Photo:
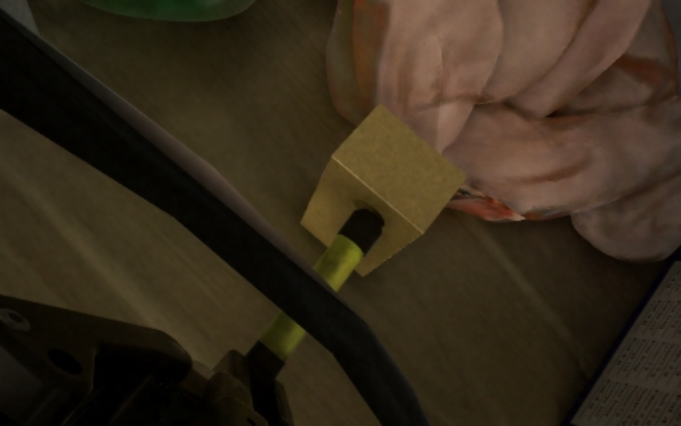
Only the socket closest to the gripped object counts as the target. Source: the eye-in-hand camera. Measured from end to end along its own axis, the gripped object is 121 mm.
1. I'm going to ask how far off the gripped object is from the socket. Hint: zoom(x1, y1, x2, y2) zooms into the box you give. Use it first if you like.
zoom(320, 180, 460, 320)
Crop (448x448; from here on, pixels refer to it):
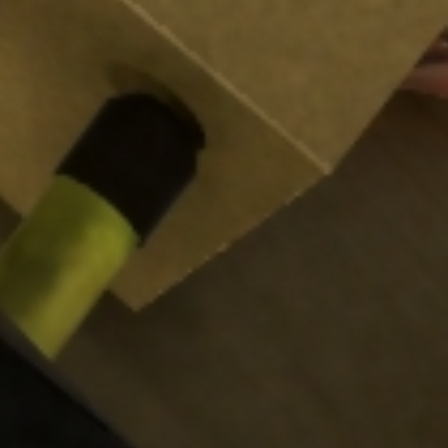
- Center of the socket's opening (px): [155, 104]
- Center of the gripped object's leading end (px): [167, 117]
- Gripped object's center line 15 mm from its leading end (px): [85, 215]
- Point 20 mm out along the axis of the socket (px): [52, 227]
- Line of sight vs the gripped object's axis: 73 degrees
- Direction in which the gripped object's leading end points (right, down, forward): [0.63, -0.73, 0.26]
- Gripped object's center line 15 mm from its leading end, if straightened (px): [87, 212]
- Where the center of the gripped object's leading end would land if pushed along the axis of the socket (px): [184, 97]

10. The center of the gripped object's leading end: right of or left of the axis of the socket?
Right

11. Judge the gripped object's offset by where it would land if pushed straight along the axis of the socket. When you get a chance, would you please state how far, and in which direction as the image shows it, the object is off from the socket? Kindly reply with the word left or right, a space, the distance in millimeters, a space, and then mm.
right 2.1 mm

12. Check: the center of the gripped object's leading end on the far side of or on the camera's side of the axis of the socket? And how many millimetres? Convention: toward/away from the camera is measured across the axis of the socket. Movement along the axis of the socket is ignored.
7.4 mm to the camera's side

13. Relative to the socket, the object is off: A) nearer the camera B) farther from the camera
A

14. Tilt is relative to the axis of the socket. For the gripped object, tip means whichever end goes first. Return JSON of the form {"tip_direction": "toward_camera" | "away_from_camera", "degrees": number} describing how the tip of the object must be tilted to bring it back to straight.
{"tip_direction": "away_from_camera", "degrees": 5}

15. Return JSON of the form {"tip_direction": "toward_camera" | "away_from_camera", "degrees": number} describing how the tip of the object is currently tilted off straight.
{"tip_direction": "toward_camera", "degrees": 5}
